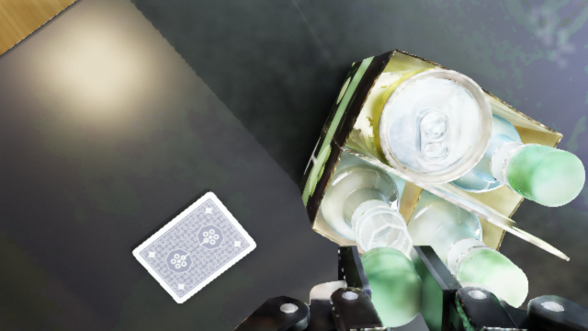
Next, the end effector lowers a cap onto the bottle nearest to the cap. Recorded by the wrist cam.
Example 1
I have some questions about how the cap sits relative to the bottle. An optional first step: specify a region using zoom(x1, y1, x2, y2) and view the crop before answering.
zoom(320, 180, 470, 330)
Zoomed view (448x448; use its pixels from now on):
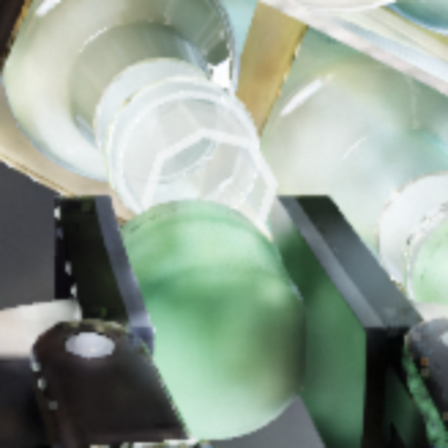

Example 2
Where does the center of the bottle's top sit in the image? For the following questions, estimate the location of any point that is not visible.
(209, 193)

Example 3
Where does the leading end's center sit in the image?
(187, 281)

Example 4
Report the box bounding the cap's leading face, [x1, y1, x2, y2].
[98, 198, 277, 362]

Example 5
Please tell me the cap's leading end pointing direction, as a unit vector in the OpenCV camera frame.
[0.03, -0.23, 0.97]

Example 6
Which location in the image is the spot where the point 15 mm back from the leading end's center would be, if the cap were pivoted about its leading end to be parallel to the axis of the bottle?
(217, 335)

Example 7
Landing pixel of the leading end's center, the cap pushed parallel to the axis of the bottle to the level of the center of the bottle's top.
(161, 234)

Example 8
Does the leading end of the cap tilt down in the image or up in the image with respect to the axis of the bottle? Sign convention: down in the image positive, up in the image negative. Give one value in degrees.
-2

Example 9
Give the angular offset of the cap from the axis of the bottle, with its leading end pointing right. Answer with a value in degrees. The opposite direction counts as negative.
4

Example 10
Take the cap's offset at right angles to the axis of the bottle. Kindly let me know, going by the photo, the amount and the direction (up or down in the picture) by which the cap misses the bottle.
Down, 6.4 mm
